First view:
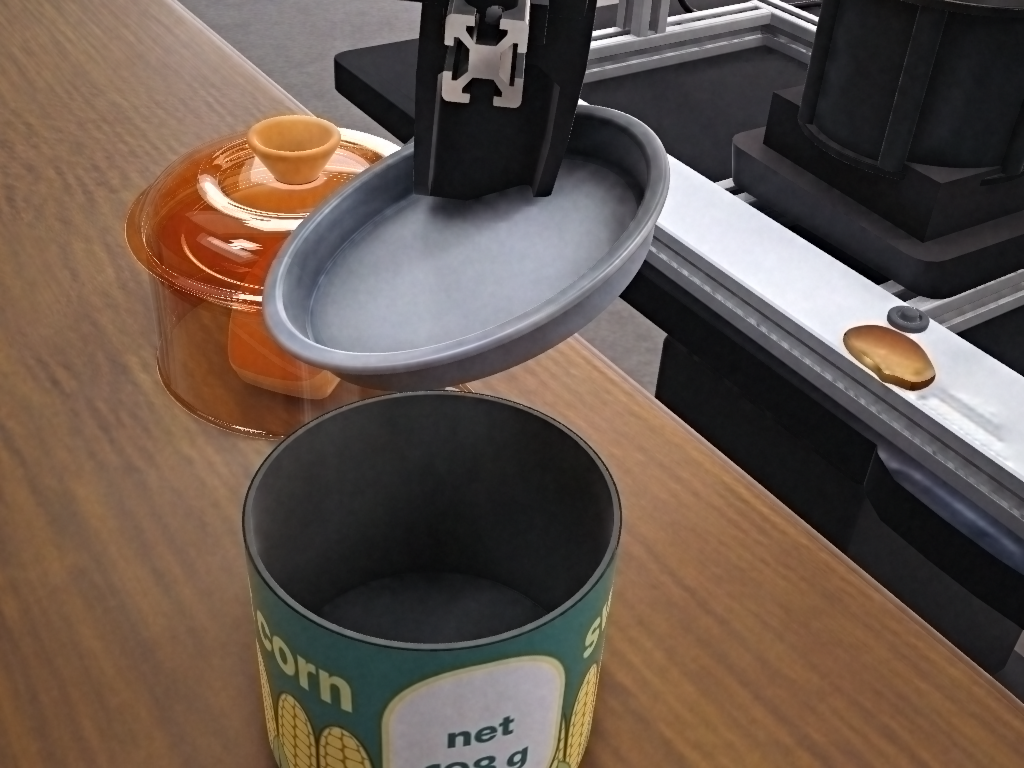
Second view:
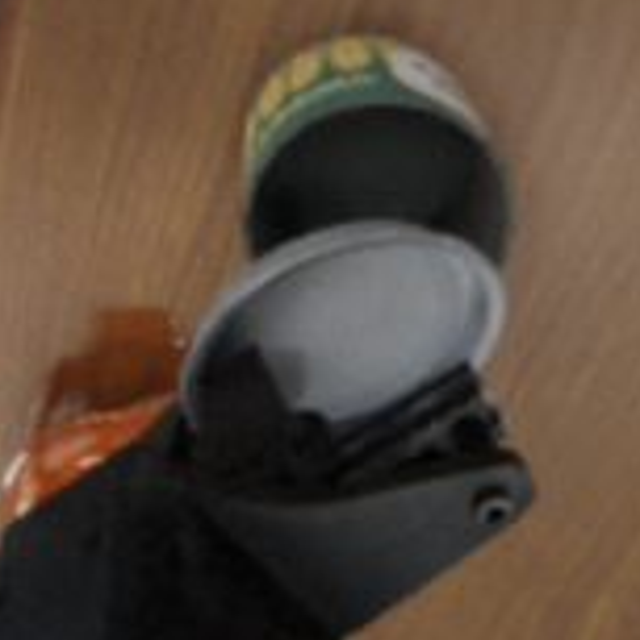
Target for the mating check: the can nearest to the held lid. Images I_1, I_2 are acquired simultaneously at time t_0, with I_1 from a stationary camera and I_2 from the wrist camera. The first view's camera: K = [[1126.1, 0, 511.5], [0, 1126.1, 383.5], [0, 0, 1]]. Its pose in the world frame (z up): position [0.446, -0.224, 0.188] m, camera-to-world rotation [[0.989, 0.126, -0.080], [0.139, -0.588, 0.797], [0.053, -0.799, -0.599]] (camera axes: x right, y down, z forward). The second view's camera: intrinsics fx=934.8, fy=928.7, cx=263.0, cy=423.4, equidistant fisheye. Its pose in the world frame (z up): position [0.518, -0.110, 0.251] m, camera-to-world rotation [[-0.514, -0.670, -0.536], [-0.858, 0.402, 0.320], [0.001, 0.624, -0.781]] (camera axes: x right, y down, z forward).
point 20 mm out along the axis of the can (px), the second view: (390, 266)
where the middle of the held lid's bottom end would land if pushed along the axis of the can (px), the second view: (324, 238)
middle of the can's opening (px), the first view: (434, 504)
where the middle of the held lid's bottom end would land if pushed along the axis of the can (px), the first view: (468, 458)
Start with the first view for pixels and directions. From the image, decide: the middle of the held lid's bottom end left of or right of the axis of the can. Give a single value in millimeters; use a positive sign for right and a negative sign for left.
5.8
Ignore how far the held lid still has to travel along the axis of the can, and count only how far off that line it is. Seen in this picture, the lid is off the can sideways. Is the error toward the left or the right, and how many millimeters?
Toward the right, 5.8 mm
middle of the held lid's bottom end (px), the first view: (476, 264)
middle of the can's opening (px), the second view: (380, 225)
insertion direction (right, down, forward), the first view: [-0.05, 0.80, 0.60]
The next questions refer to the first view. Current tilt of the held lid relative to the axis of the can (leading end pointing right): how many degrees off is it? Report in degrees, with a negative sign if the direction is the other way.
22.6
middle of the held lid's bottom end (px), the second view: (335, 331)
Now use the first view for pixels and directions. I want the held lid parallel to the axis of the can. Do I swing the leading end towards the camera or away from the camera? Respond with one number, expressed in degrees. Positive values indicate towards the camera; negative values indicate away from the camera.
2.5
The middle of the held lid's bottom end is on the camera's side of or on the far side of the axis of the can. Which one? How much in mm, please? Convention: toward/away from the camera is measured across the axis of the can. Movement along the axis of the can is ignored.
12.3 mm to the far side
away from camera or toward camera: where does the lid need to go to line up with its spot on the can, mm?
toward camera, 12.3 mm
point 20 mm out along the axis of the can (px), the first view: (436, 413)
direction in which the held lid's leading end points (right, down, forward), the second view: [-0.28, -0.78, 0.55]
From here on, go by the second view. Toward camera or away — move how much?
0.7 mm toward the camera.
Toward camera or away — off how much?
0.7 mm away from the camera.
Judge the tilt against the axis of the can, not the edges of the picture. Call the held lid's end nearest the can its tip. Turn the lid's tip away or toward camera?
away
